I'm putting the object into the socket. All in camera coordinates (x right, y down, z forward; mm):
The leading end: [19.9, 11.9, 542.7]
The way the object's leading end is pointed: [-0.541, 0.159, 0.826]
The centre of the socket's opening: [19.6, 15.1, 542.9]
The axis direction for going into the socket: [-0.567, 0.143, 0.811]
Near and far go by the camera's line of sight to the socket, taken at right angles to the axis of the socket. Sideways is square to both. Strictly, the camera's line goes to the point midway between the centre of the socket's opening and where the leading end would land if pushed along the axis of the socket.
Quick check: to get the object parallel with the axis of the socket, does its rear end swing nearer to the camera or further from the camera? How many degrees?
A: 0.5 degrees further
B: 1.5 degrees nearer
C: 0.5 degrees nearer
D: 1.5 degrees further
D
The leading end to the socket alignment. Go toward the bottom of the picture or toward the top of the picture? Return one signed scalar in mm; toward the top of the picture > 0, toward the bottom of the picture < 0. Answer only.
-3.1
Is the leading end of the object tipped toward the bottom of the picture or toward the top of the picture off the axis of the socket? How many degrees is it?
1.2 degrees down
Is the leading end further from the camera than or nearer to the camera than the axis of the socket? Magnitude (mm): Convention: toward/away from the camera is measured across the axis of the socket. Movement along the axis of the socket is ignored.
0.7 mm further
